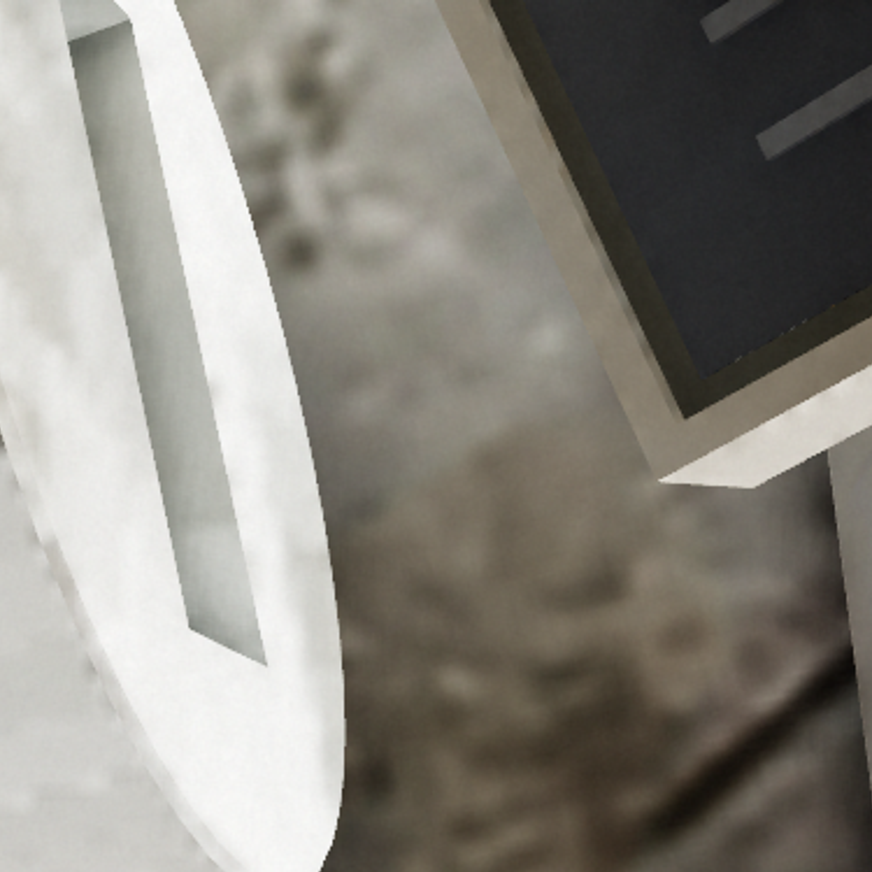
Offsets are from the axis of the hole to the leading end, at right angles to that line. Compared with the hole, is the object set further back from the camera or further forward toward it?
Further back
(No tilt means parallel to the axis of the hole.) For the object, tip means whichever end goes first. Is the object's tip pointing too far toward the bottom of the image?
Yes
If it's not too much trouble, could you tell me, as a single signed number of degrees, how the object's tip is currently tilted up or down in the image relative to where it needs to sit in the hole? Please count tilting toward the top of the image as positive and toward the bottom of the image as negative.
-15°
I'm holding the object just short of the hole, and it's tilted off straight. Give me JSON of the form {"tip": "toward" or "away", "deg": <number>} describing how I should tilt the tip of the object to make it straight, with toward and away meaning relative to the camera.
{"tip": "toward", "deg": 14}
